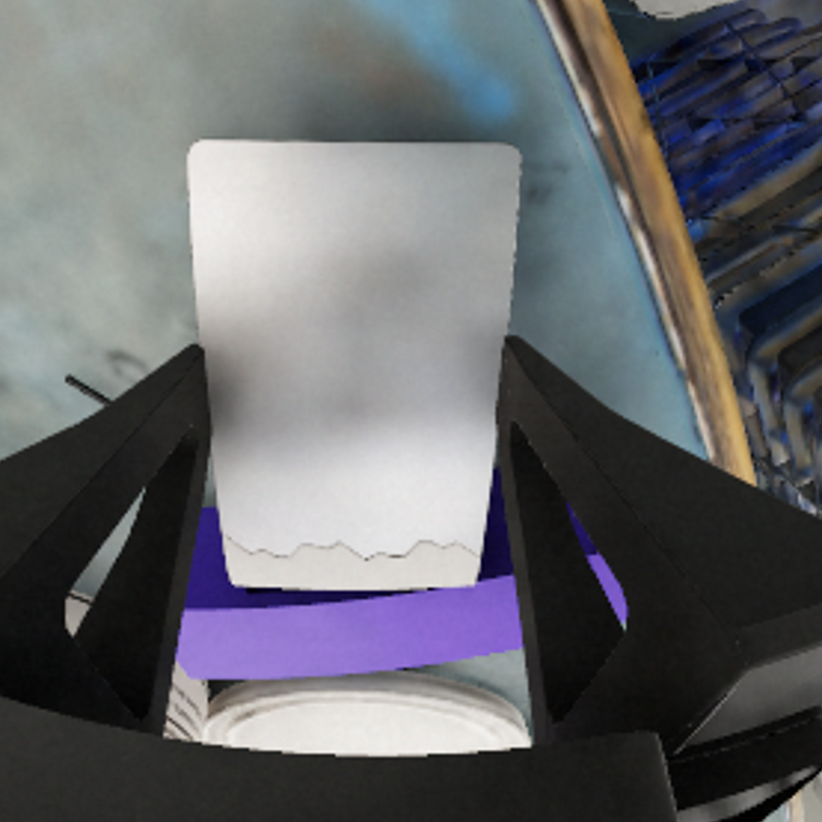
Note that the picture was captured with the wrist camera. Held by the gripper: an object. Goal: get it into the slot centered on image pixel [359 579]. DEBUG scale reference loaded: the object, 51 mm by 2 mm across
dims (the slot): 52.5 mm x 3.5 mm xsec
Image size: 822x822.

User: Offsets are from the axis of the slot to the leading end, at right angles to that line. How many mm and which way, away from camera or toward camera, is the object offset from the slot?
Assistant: 7.8 mm toward the camera.
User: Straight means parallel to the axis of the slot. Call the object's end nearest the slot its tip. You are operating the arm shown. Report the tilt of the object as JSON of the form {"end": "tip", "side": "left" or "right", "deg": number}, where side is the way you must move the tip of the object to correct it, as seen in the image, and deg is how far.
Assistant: {"end": "tip", "side": "right", "deg": 13}
